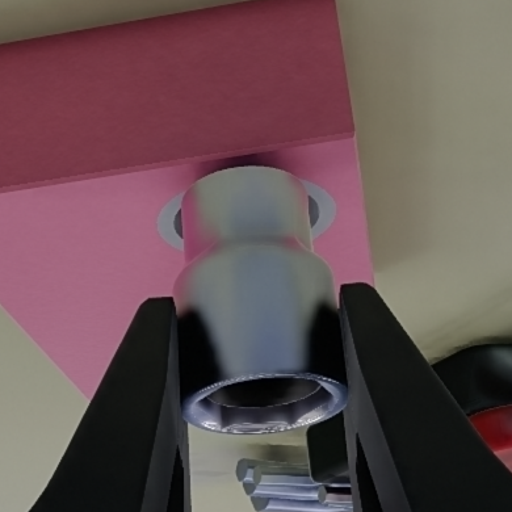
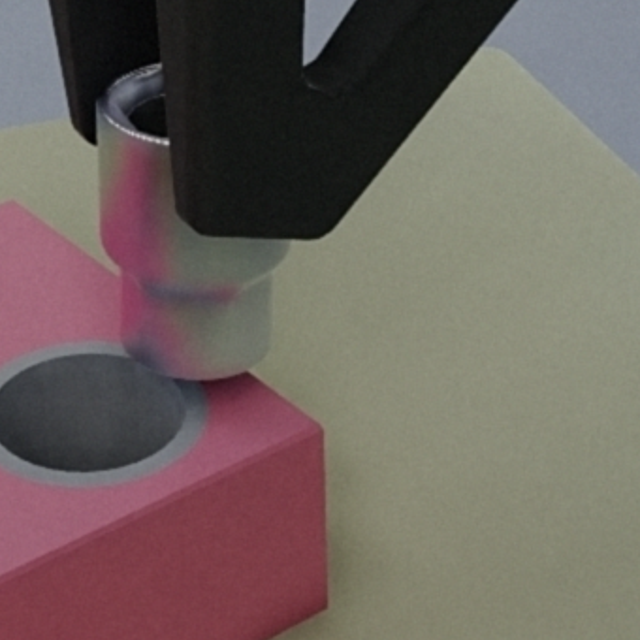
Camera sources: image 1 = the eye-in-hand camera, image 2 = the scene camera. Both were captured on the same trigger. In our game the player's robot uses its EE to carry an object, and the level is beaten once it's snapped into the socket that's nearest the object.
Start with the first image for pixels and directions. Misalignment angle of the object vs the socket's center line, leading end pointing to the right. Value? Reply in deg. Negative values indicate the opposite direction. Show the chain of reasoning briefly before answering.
Leading end at (244, 199)
20 mm back along its center line: (261, 363)
If it were straight, that would be at (260, 366)
The difference has a component of 1.0 px to the right
At about 9.58 px/mm, that's 1.0 / 9.58 = 0.1 mm
Its rear end leans asin(0.1 / 20) = 0° that way
=> 0

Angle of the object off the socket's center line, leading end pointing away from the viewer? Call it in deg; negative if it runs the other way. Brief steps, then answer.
Leading end at (244, 199)
20 mm back along its center line: (261, 363)
If it were straight, that would be at (260, 366)
The difference has a component of 2.7 px toward the viewer
At about 3.3 px/mm, that's 2.7 / 3.3 = 0.8 mm
Its rear end leans asin(0.8 / 20) = 2° that way, so its leading end points away from the viewer
=> 2

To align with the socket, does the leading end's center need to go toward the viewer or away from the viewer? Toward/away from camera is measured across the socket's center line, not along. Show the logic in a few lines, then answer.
The first image: leading end at (244, 199), socket at (246, 219)
The second image: leading end at (196, 337), socket at (86, 410)
Let g be the gap along the axis, d the offset away from the first image's camera, and s the offset to the right in the first image
s ≈ -0.1 mm
In the first image it looks -2.3 mm out along the axis: 0.89 g + 0.46 d = -2.3
In the second image it looks 10.7 mm across the axis (right is positive): -0.9 d + 0.43 s = 10.7
Solving: g = 3.6 mm, d = -11.9 mm
=> Away

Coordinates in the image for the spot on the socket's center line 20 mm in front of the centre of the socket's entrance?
(261, 372)

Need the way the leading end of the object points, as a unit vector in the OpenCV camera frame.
[-0.08, -0.88, 0.47]

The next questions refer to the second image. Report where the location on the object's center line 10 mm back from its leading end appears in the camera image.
(195, 244)

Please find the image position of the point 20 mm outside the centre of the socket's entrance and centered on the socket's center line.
(72, 221)

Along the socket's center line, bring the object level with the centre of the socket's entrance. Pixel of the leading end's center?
(197, 370)

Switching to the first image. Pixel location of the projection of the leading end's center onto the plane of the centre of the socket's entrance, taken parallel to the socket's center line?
(241, 171)
